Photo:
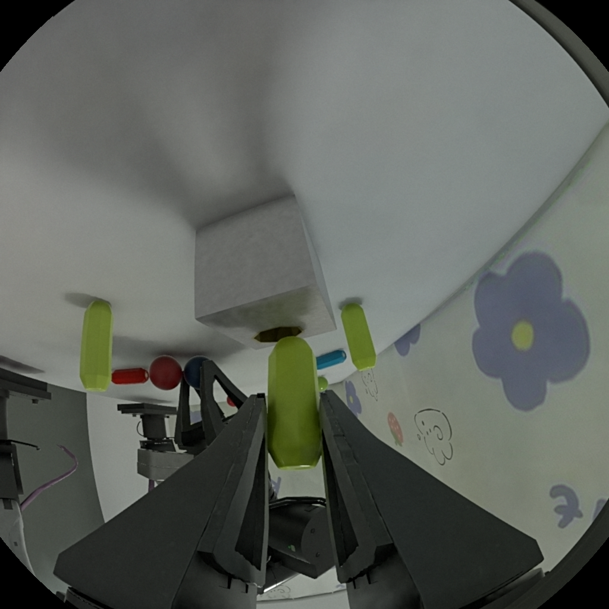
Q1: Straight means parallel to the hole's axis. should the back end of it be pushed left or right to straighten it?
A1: right

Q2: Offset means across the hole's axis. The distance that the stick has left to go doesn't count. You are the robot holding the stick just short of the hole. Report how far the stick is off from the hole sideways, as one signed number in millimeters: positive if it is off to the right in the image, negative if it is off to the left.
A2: +5 mm

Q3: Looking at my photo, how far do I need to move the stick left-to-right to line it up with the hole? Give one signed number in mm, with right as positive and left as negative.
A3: -5 mm

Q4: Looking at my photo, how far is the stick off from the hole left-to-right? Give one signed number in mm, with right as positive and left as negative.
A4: +5 mm

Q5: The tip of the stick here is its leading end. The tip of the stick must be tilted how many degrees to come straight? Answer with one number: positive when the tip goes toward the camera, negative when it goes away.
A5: +18.8°
